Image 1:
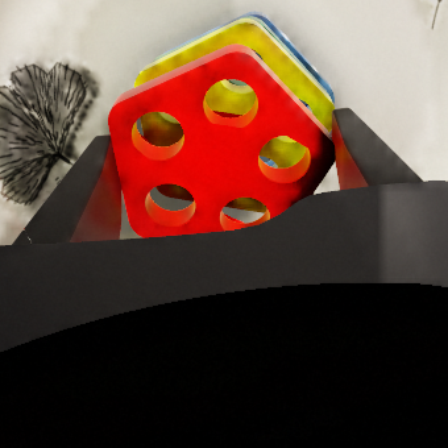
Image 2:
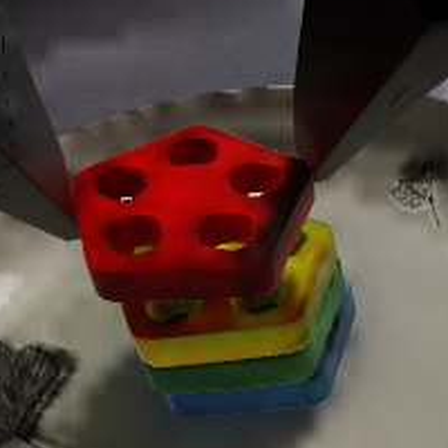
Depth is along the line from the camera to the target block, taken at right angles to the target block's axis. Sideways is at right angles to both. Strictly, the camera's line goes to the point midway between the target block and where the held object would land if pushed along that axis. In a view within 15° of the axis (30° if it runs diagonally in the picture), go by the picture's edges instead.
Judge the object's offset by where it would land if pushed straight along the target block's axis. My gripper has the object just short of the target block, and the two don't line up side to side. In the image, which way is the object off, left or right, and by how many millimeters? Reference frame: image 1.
Left, 2.6 mm

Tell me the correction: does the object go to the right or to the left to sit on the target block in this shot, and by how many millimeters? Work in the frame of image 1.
To the right, 2.6 millimeters

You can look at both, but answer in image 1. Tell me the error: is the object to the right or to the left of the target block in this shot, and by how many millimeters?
To the left, 2.6 millimeters

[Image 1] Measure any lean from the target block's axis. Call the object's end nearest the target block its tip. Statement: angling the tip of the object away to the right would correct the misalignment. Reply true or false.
true

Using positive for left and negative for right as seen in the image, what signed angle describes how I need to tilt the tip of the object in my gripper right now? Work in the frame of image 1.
-2.8°

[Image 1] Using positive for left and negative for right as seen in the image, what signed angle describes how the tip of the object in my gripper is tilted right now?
2.8°

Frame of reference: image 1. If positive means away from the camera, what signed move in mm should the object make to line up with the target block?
-2.8 mm

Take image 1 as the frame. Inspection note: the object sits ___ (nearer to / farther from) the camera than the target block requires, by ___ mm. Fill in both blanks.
Farther from, 2.8 mm

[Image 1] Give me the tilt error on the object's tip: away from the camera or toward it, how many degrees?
Toward the camera, 3.3°

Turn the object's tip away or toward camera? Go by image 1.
away

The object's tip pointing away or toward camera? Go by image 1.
toward
